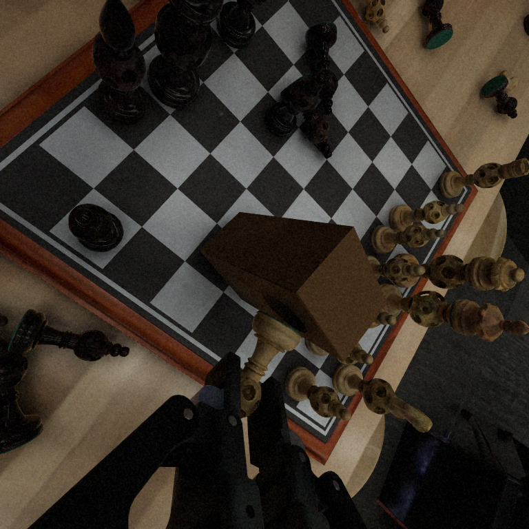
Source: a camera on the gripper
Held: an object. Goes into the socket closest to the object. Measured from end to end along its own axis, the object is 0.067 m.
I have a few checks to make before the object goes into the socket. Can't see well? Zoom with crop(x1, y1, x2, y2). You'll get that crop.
crop(180, 270, 330, 420)
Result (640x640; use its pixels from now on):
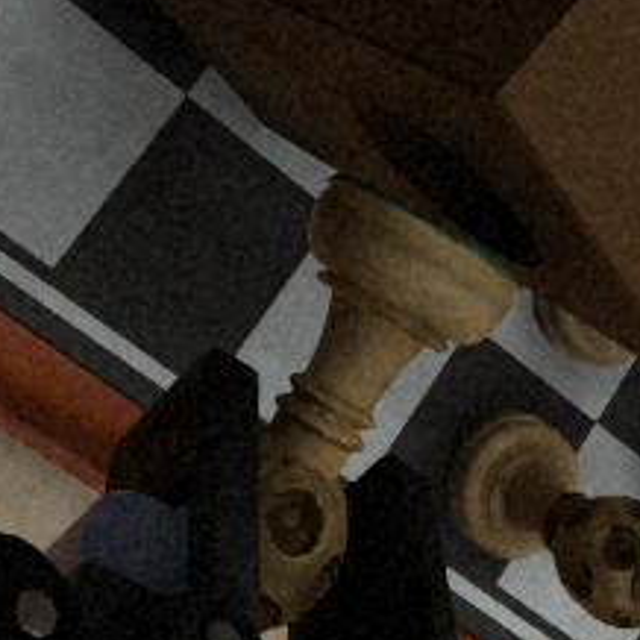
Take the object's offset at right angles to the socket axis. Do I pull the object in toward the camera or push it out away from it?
Push it out away from the camera, 3.6 mm.
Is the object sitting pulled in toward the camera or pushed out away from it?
Pulled in toward the camera, 3.6 mm.
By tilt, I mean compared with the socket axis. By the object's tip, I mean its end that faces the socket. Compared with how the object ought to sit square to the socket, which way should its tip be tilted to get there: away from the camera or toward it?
Away from the camera
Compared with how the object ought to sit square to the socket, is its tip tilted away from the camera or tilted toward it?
Toward it
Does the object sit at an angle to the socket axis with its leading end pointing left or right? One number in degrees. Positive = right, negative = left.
-12
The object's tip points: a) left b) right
a
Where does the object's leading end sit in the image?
(426, 226)
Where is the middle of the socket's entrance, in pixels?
(443, 182)
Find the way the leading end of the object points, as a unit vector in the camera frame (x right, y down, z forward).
[0.50, -0.83, 0.25]
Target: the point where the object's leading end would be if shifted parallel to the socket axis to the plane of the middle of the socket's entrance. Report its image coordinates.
(458, 189)
